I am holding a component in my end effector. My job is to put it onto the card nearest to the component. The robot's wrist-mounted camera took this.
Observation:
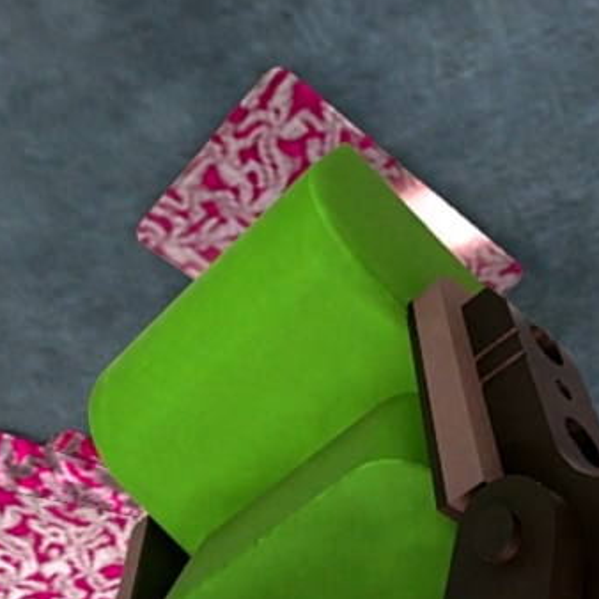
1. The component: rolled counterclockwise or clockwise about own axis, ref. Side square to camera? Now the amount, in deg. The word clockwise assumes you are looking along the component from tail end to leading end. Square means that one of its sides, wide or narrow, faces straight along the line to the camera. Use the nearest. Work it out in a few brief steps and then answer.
Across its leading end, its midline runs from (242, 240) to (456, 463)
Square to the camera, that would run from (216, 278) to (489, 430)
So it's rolled about 19° clockwise
=> clockwise, 19 degrees
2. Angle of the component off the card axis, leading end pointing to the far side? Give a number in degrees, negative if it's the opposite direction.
10
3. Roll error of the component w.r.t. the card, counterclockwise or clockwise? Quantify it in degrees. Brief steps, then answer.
Across its leading end, its midline runs from (242, 240) to (456, 463)
Matched to the card, that would run from (238, 245) to (461, 459)
So it's rolled about 3° clockwise
=> clockwise, 3 degrees
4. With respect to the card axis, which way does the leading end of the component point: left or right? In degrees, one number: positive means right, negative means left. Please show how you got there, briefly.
Leading end at (350, 353)
50 mm back along its center line: (264, 512)
If it were straight, that would be at (384, 552)
The difference has a component of 111.3 px left
At about 7.13 px/mm, that's 111.3 / 7.13 = 15.6 mm
Its tail end leans asin(15.6 / 50) = 18° that way, so its leading end points right
=> 18
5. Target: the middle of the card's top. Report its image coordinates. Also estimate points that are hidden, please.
(337, 254)
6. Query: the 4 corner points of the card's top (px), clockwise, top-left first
(276, 58), (529, 272), (385, 410), (128, 235)
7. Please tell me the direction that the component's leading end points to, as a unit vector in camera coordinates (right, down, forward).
[0.24, -0.29, 0.93]
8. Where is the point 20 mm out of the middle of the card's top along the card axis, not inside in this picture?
(343, 292)
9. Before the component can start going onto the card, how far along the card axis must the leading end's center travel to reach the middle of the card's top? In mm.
45.6 mm
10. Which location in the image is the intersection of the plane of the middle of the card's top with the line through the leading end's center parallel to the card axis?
(333, 253)
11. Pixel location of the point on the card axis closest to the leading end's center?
(354, 354)
